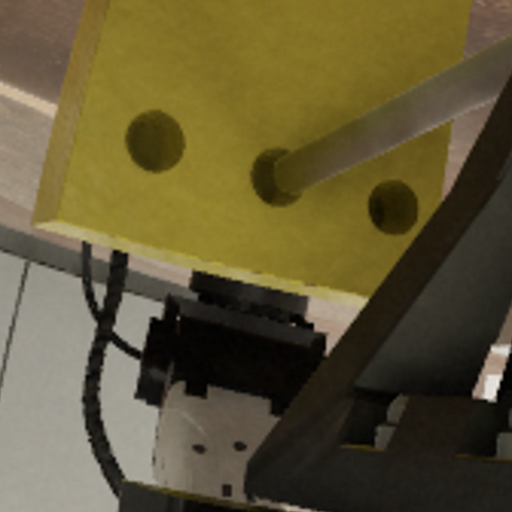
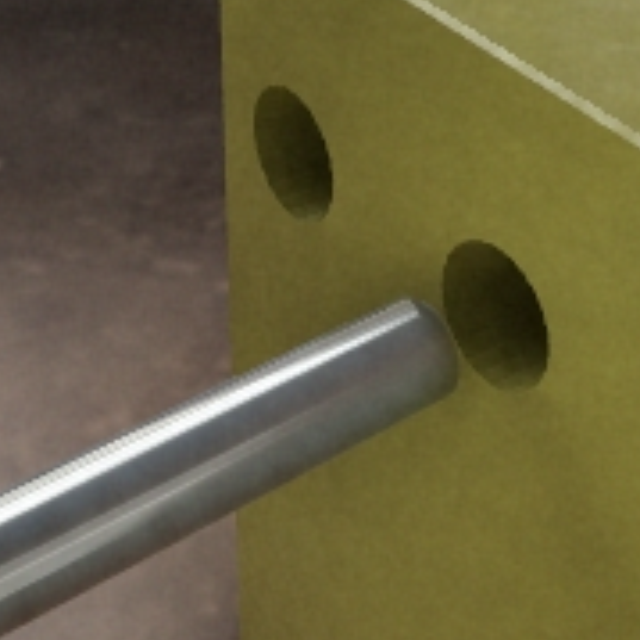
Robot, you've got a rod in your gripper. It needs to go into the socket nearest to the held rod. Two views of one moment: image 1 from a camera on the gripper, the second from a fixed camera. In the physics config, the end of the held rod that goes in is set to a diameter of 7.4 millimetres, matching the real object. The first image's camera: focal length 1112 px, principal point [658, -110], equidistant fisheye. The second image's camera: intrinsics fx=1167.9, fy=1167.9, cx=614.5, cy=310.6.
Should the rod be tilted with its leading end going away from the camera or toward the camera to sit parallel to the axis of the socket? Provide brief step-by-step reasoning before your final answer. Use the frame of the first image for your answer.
Leading end at [287, 176]
50 mm back along its center line: [447, 94]
If it were straight, that would be at [412, 149]
The difference has a component of 51.7 px away from the camera
At about 5.64 px/mm, that's 51.7 / 5.64 = 9.2 mm
Its rear end leans asin(9.2 / 50) = 11° that way, so its leading end points toward the camera
Answer: away
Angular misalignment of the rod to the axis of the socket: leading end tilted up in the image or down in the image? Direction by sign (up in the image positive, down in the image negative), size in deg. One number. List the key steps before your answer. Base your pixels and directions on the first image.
Leading end at [287, 176]
50 mm back along its center line: [447, 94]
If it were straight, that would be at [412, 149]
The difference has a component of 46.7 px up in the image
At about 6.57 px/mm, that's 46.7 / 6.57 = 7.1 mm
Its rear end leans asin(7.1 / 50) = 8° that way, so its leading end points down in the image
Answer: -8
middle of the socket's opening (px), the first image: [278, 177]
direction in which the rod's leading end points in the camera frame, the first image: [-0.73, 0.43, 0.53]
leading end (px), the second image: [440, 338]
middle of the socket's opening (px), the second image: [493, 318]
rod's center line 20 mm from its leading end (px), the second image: [156, 484]
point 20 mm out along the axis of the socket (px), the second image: [236, 428]
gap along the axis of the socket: 4.8 mm
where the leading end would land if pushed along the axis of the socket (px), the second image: [494, 315]
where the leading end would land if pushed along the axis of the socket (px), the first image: [278, 178]
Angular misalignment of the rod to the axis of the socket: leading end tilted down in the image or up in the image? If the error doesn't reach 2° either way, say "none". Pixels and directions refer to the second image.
up
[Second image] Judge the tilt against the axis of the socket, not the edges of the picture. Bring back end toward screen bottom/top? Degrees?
Toward screen top, 4°
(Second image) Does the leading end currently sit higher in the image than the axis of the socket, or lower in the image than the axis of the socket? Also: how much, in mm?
higher, 0.1 mm
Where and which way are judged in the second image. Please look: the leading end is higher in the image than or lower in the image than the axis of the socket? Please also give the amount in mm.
higher, 0.1 mm
